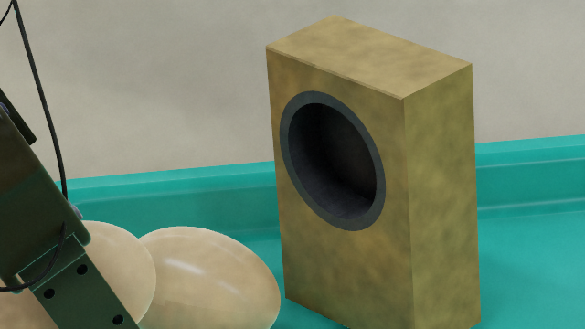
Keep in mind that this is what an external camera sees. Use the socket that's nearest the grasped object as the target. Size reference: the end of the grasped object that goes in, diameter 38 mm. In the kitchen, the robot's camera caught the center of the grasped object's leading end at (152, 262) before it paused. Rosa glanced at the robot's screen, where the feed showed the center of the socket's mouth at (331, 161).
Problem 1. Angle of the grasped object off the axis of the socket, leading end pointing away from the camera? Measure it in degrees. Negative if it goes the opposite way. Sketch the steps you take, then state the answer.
If it were straight, the grasped object would be seen about 58° from end-on
It's seen about 77° from end-on
Its tail end leans 77 - 58 = 19° away from the camera, so its leading end points toward the camera
So: -19
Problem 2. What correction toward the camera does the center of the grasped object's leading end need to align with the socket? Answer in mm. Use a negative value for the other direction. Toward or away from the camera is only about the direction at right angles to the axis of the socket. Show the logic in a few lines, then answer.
Leading end at (152, 262), socket at (331, 161)
Gap along the axis ≈ 76.6 mm
Pushed straight in, it lands at (321, 175)
Its miss has a component of 15.3 px away from the camera
Scale that way ≈ 1.78 px/mm
Offset = 15.3 / 1.78 = 8.6 mm
So: 8.6
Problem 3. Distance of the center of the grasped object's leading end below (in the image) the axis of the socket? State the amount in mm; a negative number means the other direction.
2.6
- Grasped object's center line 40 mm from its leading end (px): (34, 301)
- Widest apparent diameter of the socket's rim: 125 px
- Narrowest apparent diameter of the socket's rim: 75 px
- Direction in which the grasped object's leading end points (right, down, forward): [0.91, -0.29, 0.30]
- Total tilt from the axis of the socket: 21 degrees
